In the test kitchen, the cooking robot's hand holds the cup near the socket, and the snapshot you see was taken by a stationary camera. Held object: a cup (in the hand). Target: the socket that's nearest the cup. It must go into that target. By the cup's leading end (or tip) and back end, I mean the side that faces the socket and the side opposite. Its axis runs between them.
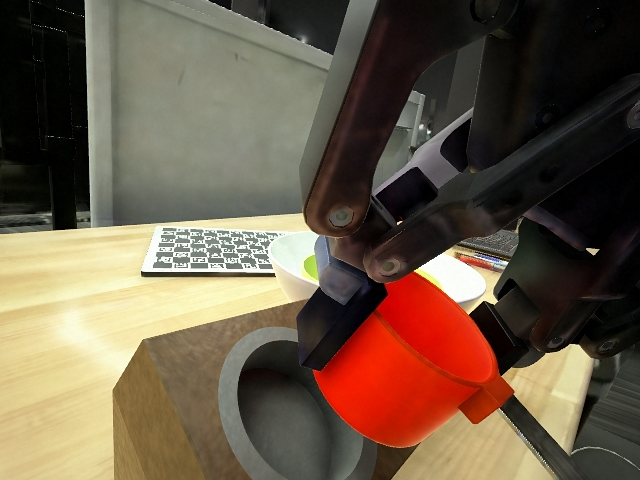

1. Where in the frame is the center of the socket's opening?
(304, 403)
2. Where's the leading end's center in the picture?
(367, 379)
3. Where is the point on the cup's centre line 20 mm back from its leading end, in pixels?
(400, 344)
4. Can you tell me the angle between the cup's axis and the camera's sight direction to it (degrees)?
54
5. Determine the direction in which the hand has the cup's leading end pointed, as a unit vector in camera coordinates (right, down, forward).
[-0.50, 0.76, 0.41]
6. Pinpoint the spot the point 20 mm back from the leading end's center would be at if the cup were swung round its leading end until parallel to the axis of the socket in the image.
(404, 348)
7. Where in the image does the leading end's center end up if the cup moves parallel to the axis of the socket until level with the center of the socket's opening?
(335, 406)
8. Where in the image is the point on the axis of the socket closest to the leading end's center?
(336, 374)
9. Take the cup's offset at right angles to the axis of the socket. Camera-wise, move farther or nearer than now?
Nearer
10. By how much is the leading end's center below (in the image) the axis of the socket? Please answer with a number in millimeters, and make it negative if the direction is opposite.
8.0
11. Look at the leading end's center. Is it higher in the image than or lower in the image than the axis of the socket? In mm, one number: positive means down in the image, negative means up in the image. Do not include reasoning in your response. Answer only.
8.0
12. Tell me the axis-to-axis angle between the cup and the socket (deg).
6
